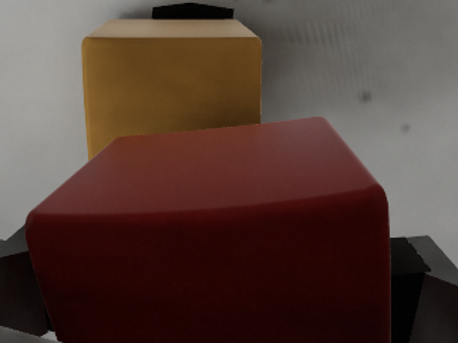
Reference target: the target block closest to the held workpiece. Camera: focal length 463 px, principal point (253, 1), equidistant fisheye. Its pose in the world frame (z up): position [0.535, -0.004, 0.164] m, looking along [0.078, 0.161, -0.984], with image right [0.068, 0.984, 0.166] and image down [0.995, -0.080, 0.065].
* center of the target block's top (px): (173, 127)
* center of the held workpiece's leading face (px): (232, 225)
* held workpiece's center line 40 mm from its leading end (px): (223, 334)
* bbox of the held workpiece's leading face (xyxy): [114, 113, 341, 312]
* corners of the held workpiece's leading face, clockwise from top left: (114, 135), (326, 113), (341, 296), (150, 312)
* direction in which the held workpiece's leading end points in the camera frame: [-0.01, 0.04, 1.00]
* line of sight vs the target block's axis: 19°
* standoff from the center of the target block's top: 24.8 mm
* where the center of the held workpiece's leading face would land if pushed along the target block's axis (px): (220, 179)
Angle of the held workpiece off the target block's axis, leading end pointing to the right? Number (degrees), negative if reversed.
8
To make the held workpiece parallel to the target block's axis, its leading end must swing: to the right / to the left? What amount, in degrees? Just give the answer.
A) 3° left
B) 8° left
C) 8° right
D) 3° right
B
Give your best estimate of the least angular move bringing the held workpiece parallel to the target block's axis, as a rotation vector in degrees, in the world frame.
[-9, 7, 0]
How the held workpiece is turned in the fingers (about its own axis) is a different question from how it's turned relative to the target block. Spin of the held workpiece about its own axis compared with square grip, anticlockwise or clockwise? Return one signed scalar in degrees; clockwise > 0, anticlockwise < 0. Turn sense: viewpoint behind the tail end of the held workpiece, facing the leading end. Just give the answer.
-10
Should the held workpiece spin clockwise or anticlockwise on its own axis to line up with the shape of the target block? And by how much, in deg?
clockwise, 7°
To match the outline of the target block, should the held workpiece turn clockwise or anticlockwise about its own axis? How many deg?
clockwise, 7°
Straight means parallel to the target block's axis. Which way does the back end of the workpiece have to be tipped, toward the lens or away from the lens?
Away from the lens
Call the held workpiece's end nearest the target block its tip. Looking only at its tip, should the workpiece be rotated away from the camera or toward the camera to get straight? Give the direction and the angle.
Toward the camera, 7°
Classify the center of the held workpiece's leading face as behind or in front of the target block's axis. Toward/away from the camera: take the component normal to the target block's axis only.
behind
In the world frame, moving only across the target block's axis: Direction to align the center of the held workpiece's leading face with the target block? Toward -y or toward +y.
-y
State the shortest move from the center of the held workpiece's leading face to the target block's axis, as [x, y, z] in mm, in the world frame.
[-16.7, -11.1, 0.0]
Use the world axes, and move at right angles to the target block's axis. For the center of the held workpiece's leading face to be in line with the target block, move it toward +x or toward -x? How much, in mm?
-x, 16.7 mm
